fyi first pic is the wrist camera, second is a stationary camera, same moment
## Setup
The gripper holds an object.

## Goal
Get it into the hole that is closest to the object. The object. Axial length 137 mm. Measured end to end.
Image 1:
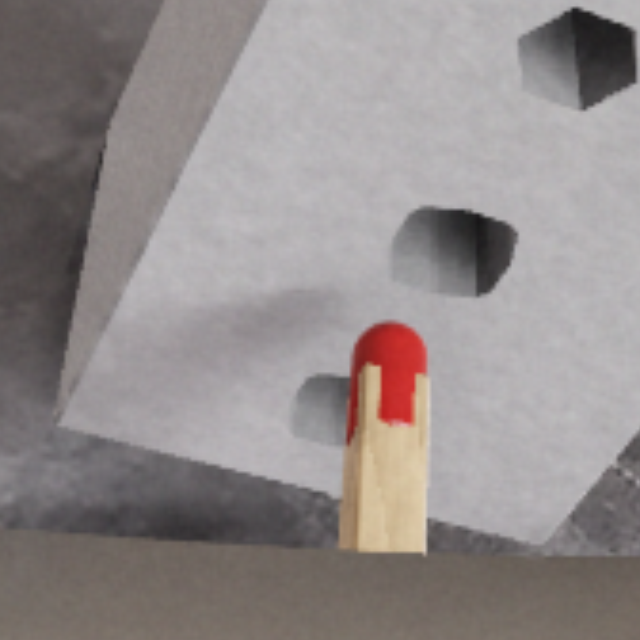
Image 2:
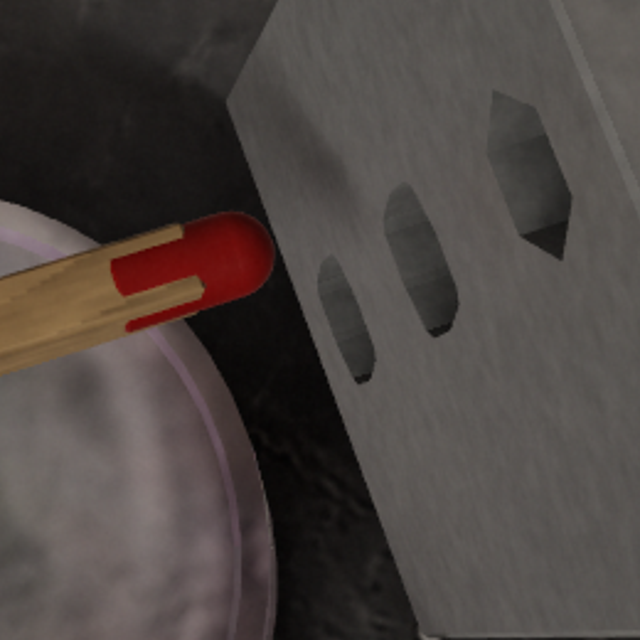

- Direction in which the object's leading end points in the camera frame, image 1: [-0.04, -0.71, 0.71]
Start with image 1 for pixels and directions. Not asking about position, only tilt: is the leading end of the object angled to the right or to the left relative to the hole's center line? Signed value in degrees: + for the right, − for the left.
1
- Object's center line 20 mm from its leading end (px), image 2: (40, 314)
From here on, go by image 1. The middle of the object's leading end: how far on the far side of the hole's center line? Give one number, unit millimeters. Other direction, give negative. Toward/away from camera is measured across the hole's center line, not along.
-0.4
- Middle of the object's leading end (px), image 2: (271, 242)
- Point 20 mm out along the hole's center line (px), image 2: (191, 336)
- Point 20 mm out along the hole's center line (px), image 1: (453, 408)
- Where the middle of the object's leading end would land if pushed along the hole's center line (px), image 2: (389, 204)
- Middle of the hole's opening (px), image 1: (451, 253)
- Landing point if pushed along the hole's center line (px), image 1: (392, 250)
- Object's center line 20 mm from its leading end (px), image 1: (383, 503)
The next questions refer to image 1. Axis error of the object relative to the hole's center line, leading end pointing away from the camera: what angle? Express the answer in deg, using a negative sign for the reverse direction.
-1
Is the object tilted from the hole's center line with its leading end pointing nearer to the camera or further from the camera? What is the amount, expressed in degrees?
Nearer, 1°
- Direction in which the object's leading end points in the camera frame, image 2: [0.94, -0.29, 0.17]
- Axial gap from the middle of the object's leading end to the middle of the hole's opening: 10.6 mm
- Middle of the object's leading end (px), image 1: (391, 330)
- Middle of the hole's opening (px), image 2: (419, 260)
